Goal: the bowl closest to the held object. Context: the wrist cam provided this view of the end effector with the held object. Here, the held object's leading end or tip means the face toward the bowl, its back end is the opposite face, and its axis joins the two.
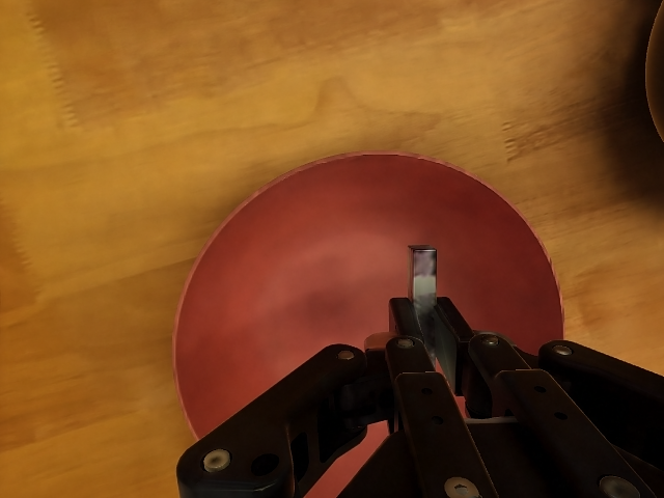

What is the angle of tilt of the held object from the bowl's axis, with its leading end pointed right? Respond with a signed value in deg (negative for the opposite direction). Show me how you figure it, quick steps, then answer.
Leading end at [418, 312]
10 mm back along its center line: [424, 320]
If it were straight, that would be at [426, 320]
The difference has a component of 1.8 px left
At about 2.5 px/mm, that's 1.8 / 2.5 = 0.7 mm
Its back end leans asin(0.7 / 10) = 4° that way, so its leading end points right
Answer: +4

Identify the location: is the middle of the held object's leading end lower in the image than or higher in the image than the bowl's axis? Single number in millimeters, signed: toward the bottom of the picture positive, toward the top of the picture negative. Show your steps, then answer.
Leading end at [418, 312], bowl at [377, 355]
Gap along the axis ≈ 3.2 mm
Pushed straight in, it lands at [416, 310]
Its miss has a component of 44.1 px toward the top of the picture
Scale that way ≈ 2.25 px/mm
Offset = 44.1 / 2.25 = 19.6 mm
Answer: -19.6
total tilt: 4°
